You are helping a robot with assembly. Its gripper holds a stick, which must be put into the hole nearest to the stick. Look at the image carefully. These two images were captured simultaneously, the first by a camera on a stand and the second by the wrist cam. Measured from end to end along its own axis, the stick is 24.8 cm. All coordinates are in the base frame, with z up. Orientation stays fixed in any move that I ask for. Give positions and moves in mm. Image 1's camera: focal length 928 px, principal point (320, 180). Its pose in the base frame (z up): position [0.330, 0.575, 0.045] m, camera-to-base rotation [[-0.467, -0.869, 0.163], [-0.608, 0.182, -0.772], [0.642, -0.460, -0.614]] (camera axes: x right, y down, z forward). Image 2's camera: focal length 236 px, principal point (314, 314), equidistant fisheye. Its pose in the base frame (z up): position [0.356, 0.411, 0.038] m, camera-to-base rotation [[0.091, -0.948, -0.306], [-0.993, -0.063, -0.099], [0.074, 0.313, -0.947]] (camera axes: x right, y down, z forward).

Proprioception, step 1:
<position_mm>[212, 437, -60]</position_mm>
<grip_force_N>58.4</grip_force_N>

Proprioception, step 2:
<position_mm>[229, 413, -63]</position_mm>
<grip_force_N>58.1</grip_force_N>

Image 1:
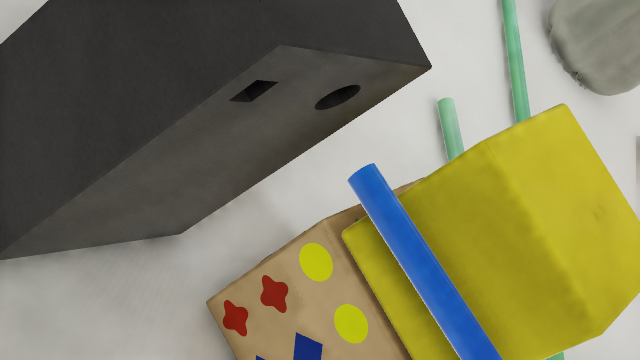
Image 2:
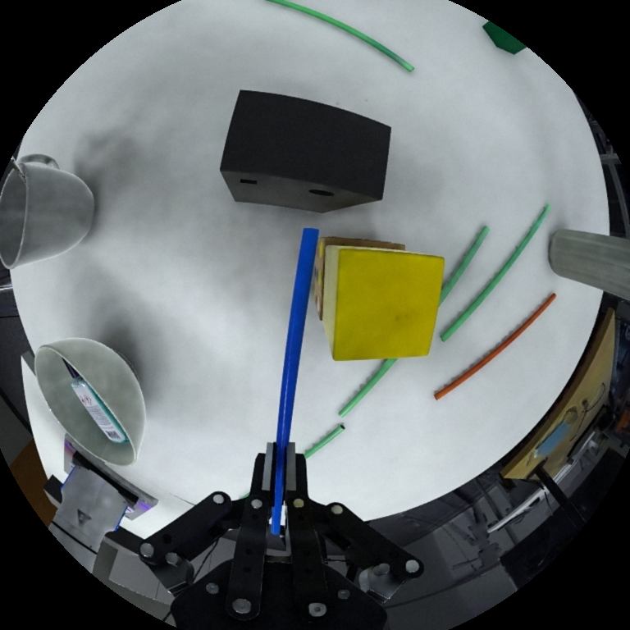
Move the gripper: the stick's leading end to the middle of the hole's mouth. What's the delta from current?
[18, -3, 2]

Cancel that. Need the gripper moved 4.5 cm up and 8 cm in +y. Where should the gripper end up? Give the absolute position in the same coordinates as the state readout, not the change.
[229, 493, -18]

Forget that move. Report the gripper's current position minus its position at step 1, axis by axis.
[17, -24, -3]
